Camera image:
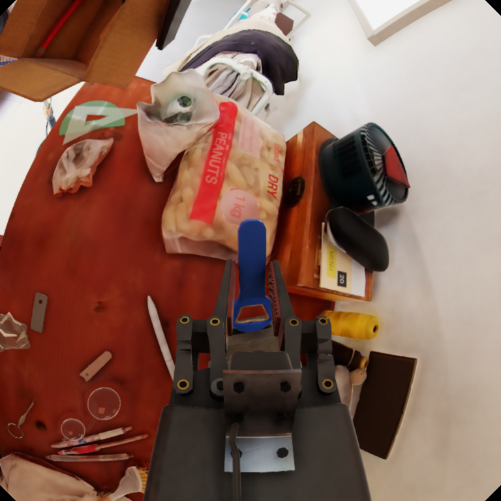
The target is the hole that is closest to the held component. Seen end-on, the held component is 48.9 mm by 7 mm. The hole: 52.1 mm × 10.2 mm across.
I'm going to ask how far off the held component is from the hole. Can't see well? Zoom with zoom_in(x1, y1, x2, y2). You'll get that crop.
zoom_in(190, 190, 370, 370)
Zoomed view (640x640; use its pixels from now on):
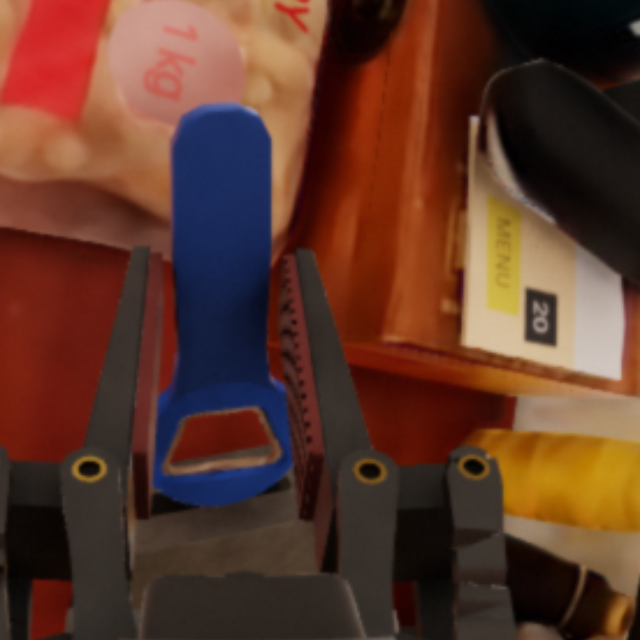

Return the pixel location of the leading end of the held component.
x=221, y=500

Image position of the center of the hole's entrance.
x=212, y=493

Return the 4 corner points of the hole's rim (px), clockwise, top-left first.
x=129, y=497, x=282, y=469, x=293, y=488, x=136, y=519

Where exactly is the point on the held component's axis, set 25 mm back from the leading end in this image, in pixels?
x=221, y=439

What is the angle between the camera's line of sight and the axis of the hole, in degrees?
46.9

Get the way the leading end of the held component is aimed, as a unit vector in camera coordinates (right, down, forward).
[0.00, 0.91, 0.42]

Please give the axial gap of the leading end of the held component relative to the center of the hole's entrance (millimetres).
6.8

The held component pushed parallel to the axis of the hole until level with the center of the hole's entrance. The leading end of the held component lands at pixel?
x=221, y=515

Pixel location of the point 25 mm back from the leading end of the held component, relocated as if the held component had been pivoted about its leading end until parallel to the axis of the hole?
x=222, y=438

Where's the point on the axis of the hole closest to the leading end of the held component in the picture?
x=212, y=478

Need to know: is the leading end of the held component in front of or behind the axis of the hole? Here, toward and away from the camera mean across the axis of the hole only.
in front

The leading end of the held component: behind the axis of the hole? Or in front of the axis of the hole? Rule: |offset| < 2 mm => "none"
in front

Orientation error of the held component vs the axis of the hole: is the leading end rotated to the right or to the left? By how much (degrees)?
0.7 degrees right

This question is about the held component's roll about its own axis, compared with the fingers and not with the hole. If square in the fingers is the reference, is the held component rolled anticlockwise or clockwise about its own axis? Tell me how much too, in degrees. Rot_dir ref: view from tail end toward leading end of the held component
10.1 degrees anticlockwise

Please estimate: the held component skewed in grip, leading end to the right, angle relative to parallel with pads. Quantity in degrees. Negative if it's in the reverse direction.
1.6

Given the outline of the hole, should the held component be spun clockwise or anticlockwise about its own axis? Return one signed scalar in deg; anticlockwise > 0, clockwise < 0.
5.9

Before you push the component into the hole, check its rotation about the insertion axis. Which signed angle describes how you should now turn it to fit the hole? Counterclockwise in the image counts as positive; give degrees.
+5.9°
